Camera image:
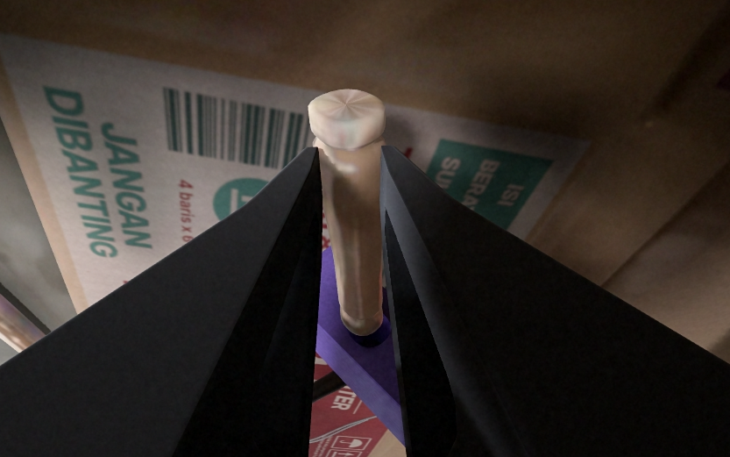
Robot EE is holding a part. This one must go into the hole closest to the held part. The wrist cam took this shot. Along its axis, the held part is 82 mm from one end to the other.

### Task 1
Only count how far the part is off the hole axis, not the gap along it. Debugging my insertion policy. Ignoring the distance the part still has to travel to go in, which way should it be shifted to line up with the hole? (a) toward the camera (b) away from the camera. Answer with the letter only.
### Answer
a

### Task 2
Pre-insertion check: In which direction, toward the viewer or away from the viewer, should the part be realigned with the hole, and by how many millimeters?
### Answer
Toward the viewer, 2.7 mm

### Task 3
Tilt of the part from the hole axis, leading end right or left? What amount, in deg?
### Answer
1.2° left

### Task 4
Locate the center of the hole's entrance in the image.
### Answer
(368, 326)

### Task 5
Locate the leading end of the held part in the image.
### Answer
(361, 316)

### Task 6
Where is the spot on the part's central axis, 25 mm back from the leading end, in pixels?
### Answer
(358, 271)

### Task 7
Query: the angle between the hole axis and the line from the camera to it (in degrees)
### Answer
31.0

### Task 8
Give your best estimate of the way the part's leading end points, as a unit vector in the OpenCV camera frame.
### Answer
[0.07, 0.76, 0.64]

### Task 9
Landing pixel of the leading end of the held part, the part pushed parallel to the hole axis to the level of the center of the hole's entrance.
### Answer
(362, 319)
